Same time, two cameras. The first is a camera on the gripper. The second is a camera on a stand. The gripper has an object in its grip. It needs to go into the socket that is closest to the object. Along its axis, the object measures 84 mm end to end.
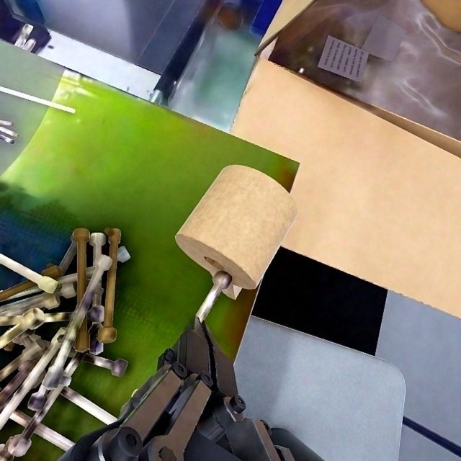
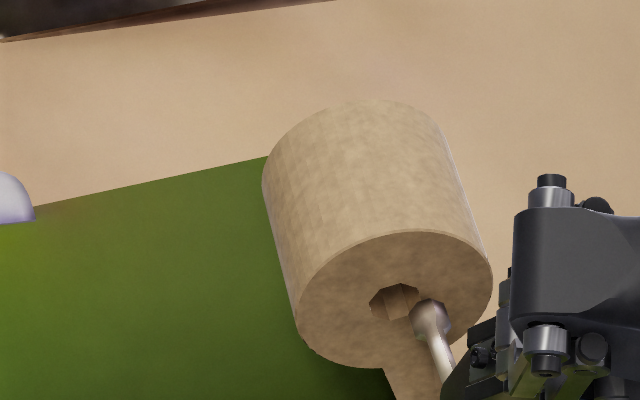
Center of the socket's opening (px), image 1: (214, 263)
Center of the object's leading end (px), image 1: (225, 274)
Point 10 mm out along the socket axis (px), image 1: (205, 278)
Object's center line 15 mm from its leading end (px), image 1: (213, 295)
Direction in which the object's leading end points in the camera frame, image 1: [0.49, -0.78, 0.40]
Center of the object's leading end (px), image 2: (425, 310)
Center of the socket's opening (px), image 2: (395, 302)
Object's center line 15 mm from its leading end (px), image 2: (439, 348)
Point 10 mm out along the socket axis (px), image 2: (403, 329)
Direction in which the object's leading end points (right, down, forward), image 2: [-0.21, -0.64, 0.74]
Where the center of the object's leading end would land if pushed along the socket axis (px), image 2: (425, 308)
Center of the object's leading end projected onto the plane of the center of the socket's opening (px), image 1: (226, 272)

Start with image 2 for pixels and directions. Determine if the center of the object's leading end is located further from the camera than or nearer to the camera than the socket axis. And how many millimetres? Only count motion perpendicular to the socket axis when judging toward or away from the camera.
6.2 mm further

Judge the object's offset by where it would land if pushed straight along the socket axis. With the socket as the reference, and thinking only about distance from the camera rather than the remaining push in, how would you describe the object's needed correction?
Closer to the camera

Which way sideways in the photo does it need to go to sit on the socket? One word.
left

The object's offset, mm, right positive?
7.5 mm

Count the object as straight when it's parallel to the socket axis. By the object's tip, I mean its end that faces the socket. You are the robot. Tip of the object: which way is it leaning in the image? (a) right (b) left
b

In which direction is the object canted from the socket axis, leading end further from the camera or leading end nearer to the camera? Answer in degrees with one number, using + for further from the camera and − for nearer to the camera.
+4

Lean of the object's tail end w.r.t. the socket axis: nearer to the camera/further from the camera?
Nearer

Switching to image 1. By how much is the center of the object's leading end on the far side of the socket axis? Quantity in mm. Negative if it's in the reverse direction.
+3.6

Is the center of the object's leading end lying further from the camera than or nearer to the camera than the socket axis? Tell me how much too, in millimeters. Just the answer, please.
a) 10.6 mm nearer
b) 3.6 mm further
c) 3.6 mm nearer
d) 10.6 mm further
b

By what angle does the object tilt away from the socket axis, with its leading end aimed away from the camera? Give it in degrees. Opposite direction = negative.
+4
